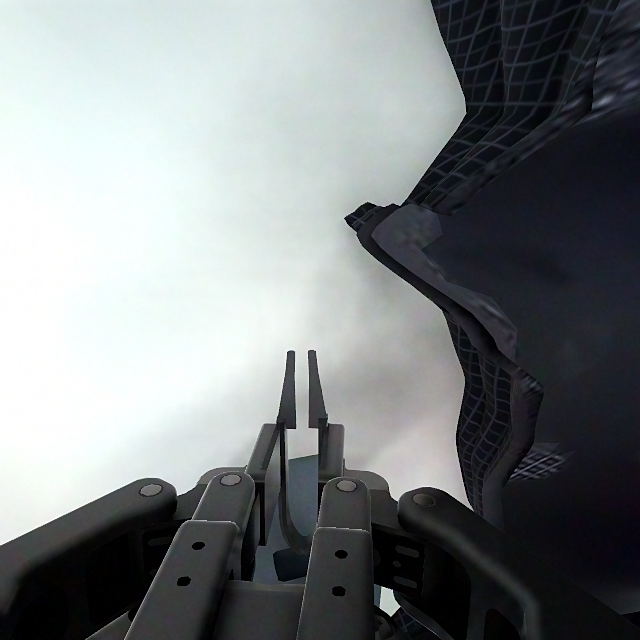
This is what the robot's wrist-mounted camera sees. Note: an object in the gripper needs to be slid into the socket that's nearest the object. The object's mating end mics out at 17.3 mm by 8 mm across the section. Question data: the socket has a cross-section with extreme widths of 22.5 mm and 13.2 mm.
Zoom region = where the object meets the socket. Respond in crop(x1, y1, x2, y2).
crop(170, 340, 410, 580)
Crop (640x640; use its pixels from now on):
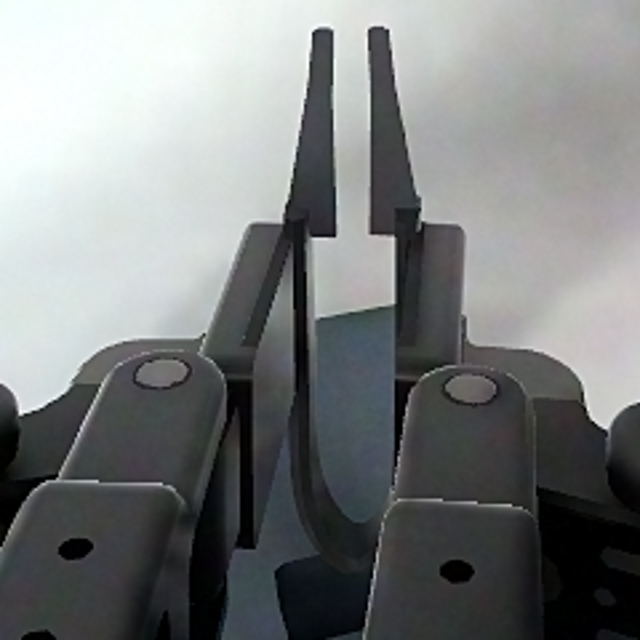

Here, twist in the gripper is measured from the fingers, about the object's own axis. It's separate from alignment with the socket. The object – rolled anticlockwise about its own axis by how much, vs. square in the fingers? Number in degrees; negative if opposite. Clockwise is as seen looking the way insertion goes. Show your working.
Across its leading end, its midline runs from (331, 555) to (382, 558)
Square in the fingers, that would run from (331, 556) to (382, 558)
So it's rolled about 1° clockwise
Answer: -1

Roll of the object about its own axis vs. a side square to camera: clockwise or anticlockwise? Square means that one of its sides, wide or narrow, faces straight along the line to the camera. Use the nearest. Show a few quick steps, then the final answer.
Across its leading end, its midline runs from (331, 555) to (382, 558)
Square to the camera, that would run from (331, 557) to (382, 556)
So it's rolled about 6° clockwise
Answer: Clockwise

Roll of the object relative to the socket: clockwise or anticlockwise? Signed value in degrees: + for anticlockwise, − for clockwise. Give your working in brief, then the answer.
Across its leading end, its midline runs from (331, 555) to (382, 558)
Matched to the socket, that would run from (331, 562) to (381, 551)
So it's rolled about 20° clockwise
Answer: -20

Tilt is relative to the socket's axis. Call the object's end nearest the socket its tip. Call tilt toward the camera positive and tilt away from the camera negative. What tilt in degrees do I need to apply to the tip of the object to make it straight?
-9°

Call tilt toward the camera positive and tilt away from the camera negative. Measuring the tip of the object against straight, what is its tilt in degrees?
+9°
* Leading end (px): (357, 557)
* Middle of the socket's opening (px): (358, 586)
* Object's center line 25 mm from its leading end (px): (355, 400)
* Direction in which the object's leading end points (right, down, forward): [0.00, 0.96, 0.27]
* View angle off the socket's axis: 38 degrees
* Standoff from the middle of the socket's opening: 6.3 mm
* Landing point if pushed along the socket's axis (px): (357, 588)
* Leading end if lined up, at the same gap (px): (358, 555)
